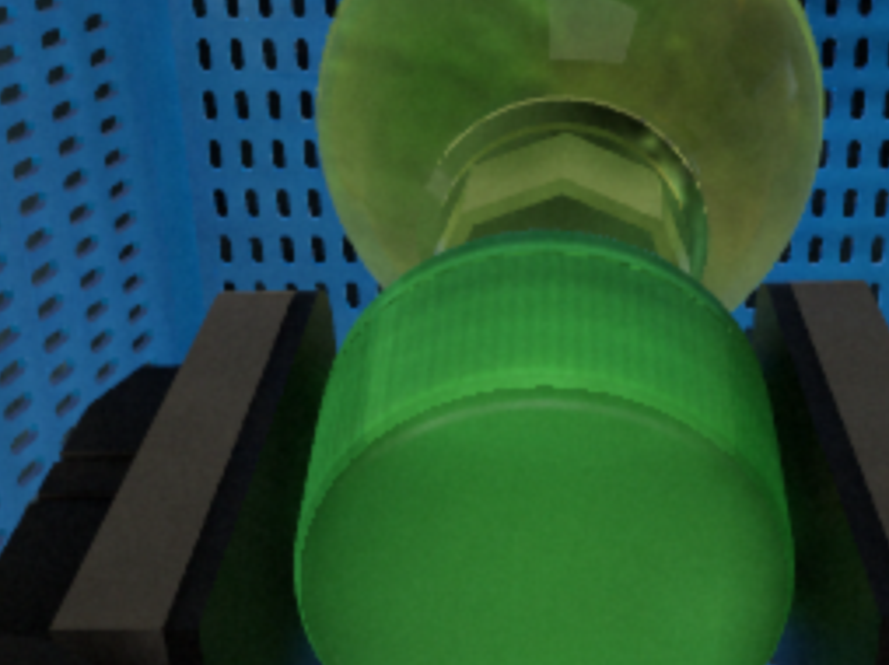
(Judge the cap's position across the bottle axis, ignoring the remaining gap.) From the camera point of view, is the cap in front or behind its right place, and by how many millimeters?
In front, 4.6 mm
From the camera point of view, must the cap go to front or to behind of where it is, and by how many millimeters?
To behind, 4.6 mm
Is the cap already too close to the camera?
Yes
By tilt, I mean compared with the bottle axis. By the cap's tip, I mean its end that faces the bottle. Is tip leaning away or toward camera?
toward
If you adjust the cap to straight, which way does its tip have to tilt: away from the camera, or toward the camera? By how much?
Away from the camera, 4 degrees
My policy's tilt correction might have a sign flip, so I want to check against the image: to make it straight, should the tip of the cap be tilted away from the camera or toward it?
The tip should be tilted away from the camera.
